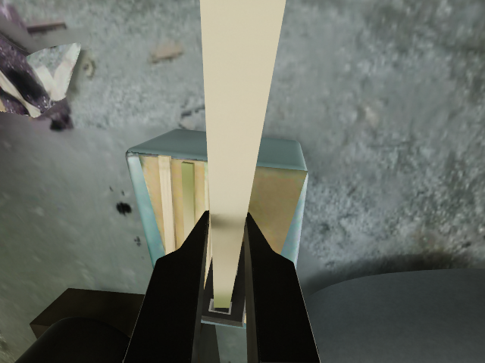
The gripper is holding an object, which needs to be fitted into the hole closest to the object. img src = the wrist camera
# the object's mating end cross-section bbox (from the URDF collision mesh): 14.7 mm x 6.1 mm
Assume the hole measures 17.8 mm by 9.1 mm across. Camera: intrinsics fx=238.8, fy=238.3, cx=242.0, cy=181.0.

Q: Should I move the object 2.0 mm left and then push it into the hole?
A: No. Tilt the object's rear end 7° left, pivoting on its leading end. Turn it 9° clockwise, as seen from its rear end. Then make that move, and push it straight in.

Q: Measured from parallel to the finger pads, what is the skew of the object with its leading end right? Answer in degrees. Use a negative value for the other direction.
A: 0
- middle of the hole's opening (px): (220, 306)
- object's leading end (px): (221, 304)
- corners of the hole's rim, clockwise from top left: (212, 300), (230, 302), (228, 313), (210, 310)
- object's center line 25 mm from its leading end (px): (222, 297)
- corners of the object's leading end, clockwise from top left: (214, 300), (229, 301), (229, 308), (213, 307)
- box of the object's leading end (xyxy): [213, 300, 229, 308]
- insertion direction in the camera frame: [0.04, 0.64, 0.77]
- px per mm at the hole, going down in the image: 1.1
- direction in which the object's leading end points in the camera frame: [-0.09, 0.63, 0.77]

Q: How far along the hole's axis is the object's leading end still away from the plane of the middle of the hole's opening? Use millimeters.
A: Hard to tell when looking along the axis: about 0 to 12 mm. A look from the side would help.
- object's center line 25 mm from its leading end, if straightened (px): (218, 297)
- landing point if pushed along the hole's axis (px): (222, 306)
